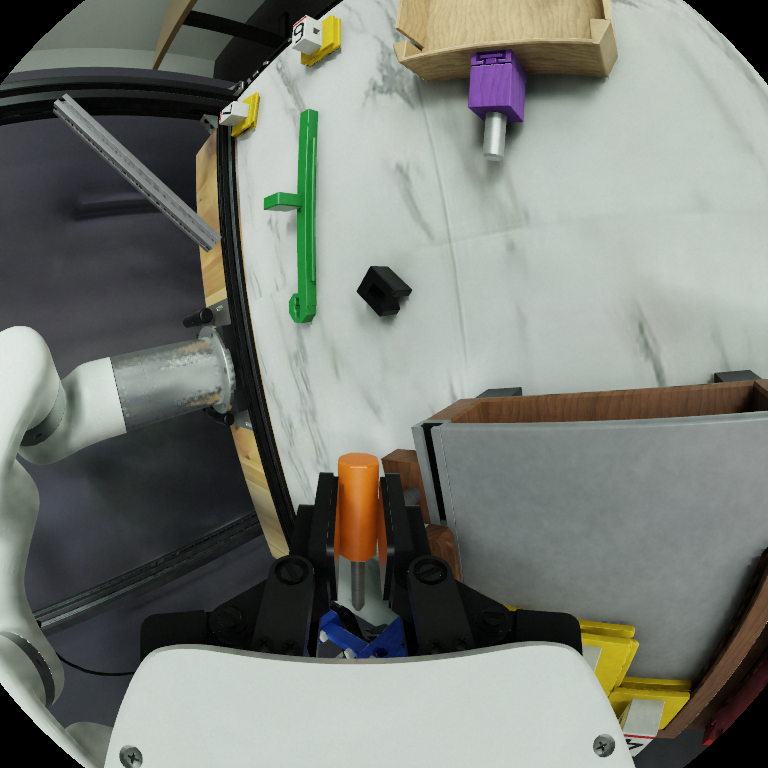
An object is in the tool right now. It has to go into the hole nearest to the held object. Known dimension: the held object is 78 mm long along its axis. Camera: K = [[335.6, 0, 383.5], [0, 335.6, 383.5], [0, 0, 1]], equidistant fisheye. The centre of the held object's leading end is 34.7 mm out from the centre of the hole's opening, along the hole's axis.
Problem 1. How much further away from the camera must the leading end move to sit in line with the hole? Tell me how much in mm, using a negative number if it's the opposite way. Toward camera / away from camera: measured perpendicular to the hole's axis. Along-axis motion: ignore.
-2.4
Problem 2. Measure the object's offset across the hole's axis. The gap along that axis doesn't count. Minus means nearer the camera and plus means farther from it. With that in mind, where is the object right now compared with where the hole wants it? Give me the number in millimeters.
+2.4 mm
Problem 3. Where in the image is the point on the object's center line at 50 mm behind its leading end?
(358, 523)
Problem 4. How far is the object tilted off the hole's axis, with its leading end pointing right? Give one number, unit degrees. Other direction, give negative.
-13.2
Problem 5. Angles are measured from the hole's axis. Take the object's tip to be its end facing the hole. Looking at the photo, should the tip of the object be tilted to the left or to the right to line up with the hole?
To the right.
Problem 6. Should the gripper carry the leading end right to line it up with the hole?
Yes
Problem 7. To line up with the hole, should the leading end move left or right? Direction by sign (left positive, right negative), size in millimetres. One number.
-3.1
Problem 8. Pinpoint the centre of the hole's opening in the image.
(381, 651)
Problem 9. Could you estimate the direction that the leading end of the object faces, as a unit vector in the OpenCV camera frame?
[-0.03, 0.99, 0.13]
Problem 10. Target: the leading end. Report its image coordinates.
(358, 609)
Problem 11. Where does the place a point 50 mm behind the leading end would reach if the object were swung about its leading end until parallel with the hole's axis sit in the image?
(328, 525)
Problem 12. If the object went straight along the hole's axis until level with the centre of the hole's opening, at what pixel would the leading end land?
(374, 650)
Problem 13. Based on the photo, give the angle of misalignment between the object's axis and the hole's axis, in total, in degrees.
13.7°
